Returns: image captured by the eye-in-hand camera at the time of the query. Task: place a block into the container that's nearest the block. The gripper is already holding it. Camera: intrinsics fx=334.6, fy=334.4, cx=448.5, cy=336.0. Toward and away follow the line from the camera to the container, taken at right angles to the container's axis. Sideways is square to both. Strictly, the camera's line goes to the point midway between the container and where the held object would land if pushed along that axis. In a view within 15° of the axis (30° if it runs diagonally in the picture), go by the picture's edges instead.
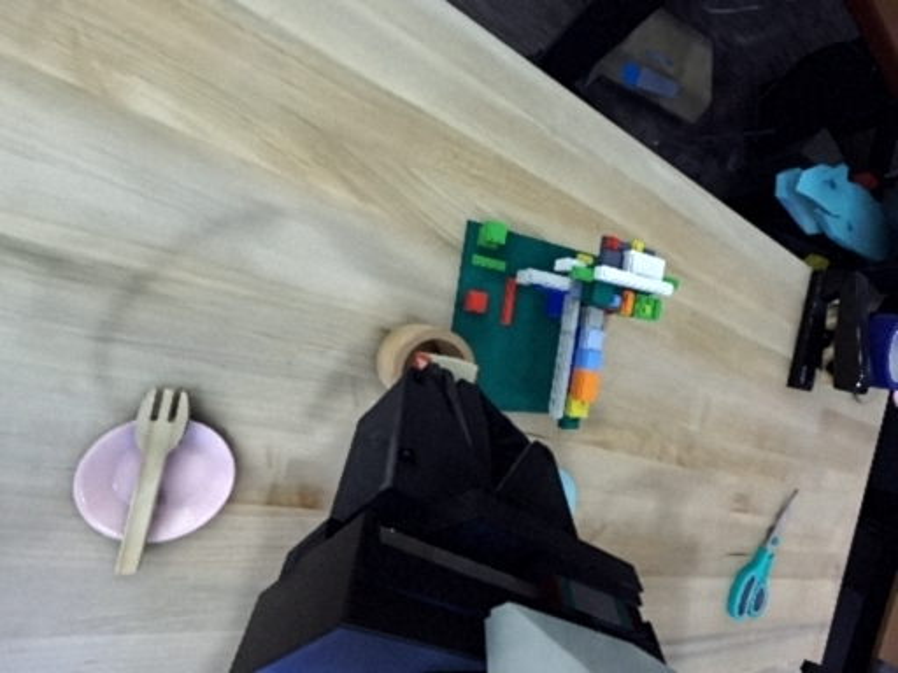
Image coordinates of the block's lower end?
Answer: (433, 377)

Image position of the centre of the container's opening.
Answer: (435, 372)

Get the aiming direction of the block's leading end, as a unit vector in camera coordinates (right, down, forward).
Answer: [-0.37, -0.08, 0.93]

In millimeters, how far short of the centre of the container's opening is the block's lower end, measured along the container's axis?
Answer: Unclear at this size: roughly 0 to 19 mm. A closer look would settle it.

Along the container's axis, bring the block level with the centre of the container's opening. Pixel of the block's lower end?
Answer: (433, 376)

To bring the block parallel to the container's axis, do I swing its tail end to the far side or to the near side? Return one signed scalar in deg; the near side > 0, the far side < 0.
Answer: 0
